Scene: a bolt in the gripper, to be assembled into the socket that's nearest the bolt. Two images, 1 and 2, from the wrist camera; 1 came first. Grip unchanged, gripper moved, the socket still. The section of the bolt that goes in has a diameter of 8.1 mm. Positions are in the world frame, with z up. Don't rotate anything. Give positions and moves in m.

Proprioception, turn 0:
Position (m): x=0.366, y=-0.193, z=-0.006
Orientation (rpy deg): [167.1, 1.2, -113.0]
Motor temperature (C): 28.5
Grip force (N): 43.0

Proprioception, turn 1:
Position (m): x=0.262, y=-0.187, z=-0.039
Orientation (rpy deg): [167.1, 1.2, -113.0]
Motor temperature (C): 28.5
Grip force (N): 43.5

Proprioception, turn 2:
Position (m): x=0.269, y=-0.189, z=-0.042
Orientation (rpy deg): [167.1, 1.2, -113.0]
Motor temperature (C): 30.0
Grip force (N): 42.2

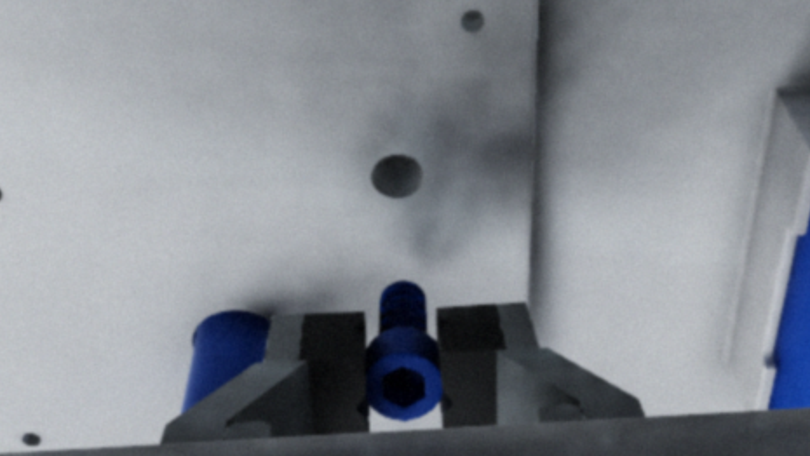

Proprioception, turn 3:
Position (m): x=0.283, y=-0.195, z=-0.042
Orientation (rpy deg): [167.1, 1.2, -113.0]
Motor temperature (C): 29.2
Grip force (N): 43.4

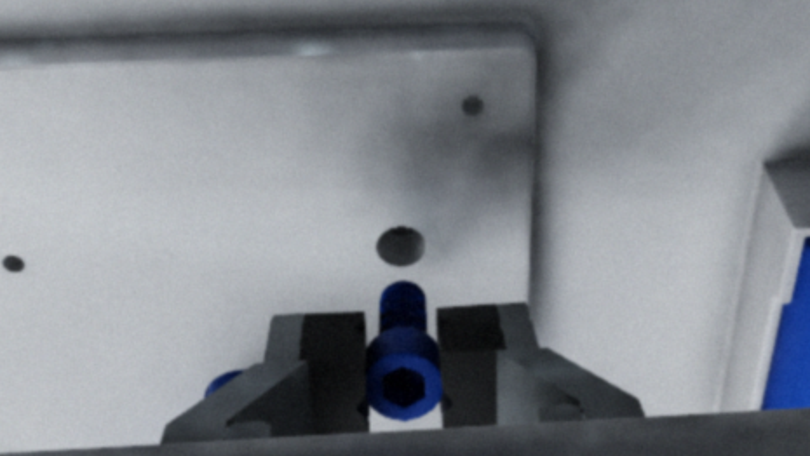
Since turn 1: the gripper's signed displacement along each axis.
x=0.021, y=-0.008, z=-0.003
